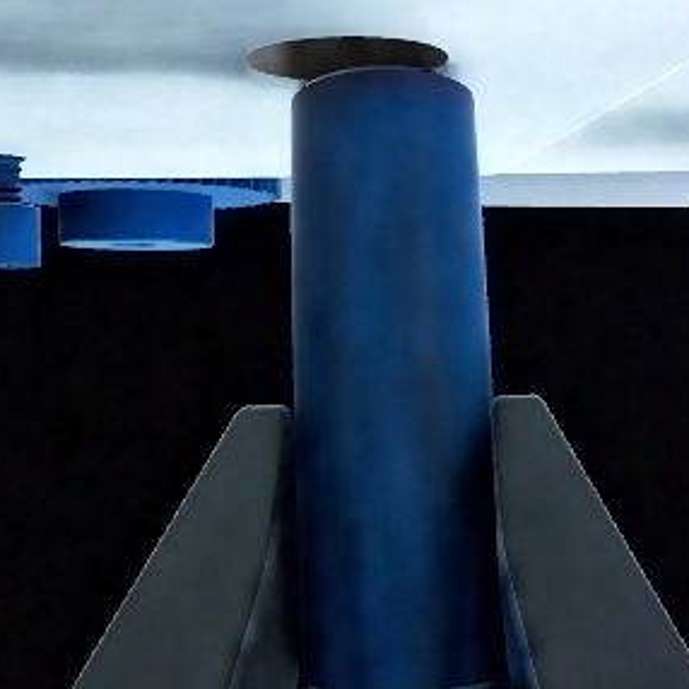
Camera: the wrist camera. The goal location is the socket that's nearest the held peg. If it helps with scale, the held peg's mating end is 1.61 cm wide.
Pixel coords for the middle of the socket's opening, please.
[346, 61]

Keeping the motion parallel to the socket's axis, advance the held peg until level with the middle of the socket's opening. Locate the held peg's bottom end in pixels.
[381, 73]

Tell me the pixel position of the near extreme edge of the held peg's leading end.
[382, 62]

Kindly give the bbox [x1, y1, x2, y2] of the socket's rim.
[245, 37, 446, 82]

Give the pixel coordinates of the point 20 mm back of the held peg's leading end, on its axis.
[389, 326]

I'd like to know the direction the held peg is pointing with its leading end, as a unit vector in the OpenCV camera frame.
[-0.04, -0.94, 0.34]

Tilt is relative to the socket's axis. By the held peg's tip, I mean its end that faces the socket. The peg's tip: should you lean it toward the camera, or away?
toward

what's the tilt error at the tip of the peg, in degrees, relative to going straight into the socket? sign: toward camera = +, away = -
-11°

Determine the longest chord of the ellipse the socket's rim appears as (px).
201

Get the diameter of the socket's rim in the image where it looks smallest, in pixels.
44

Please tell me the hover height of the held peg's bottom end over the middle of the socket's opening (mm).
2.4

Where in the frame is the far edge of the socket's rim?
[348, 82]

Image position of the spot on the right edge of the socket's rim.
[447, 59]

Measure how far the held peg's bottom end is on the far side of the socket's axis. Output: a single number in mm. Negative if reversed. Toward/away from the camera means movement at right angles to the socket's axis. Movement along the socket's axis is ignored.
5.0

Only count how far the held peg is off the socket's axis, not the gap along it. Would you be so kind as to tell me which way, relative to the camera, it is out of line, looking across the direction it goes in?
Away from the camera

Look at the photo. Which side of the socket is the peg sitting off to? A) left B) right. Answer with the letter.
B

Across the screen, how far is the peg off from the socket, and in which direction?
3.0 mm to the right

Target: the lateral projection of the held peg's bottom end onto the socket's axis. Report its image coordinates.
[346, 89]

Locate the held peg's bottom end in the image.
[382, 99]
